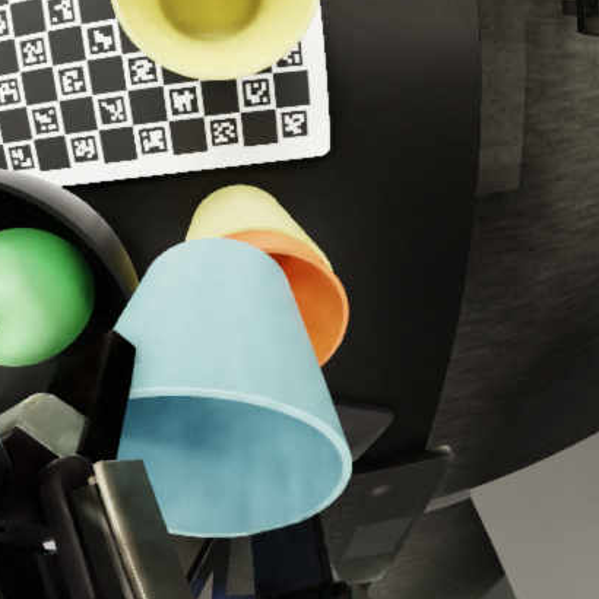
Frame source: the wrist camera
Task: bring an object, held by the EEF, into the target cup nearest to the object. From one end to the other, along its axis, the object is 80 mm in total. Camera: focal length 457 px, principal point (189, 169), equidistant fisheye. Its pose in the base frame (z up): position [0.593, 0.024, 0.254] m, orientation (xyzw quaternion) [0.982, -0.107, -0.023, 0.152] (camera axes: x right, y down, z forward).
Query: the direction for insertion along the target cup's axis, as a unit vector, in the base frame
[0.00, 0.00, -1.00]

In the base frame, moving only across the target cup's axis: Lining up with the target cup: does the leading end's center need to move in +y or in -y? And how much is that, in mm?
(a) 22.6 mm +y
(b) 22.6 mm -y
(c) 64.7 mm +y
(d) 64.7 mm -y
b

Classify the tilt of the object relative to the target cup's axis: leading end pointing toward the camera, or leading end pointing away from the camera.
Toward

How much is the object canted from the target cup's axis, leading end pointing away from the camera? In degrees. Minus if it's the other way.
-3

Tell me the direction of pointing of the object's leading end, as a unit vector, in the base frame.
[0.10, 0.05, -0.99]

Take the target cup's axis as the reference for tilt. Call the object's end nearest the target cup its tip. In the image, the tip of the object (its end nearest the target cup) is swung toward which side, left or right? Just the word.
right

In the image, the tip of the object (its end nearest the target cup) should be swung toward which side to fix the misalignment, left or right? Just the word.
left

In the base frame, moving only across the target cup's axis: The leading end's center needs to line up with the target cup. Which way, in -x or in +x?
+x

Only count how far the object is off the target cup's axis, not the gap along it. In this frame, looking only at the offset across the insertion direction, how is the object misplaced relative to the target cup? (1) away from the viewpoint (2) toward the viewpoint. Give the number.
2

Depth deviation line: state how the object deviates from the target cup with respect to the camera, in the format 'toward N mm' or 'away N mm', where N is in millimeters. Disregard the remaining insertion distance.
toward 21.7 mm

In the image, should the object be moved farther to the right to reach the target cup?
Yes

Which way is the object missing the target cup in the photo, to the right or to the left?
It's missing it to the left.
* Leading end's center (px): (216, 299)
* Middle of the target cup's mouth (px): (259, 329)
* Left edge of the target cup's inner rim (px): (172, 340)
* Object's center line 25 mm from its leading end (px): (212, 343)
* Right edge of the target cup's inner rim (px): (343, 314)
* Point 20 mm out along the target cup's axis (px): (265, 360)
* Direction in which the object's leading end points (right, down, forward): [0.10, -0.37, 0.93]
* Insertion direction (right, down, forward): [0.01, -0.30, 0.95]
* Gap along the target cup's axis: 5.0 mm
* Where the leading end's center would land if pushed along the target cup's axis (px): (215, 292)
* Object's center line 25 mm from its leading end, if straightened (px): (218, 339)
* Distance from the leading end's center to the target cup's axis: 26.7 mm
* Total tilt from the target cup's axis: 6°
